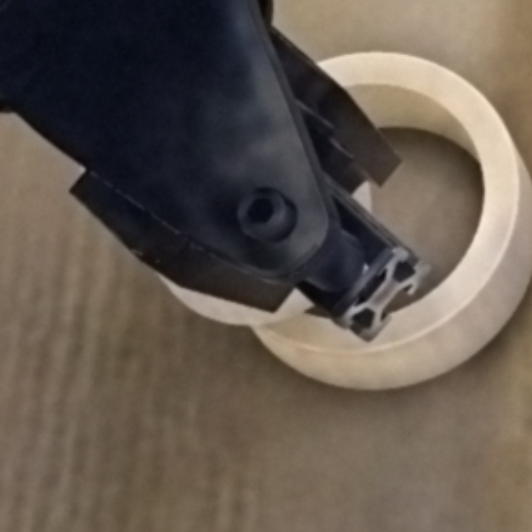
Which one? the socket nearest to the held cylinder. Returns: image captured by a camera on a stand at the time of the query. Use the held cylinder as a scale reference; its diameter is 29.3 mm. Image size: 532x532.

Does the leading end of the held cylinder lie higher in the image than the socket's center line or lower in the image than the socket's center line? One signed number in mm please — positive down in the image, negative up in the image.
2.3
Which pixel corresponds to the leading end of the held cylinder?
[261, 219]
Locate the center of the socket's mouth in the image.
[358, 198]
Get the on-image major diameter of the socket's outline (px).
256 px
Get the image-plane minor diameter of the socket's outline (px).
228 px
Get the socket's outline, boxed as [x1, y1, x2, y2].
[235, 81, 484, 319]
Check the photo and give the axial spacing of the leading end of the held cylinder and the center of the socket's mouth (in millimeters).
1.3 mm
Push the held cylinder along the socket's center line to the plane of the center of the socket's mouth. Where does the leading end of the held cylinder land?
[263, 222]
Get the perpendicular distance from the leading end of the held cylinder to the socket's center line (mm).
12.7 mm
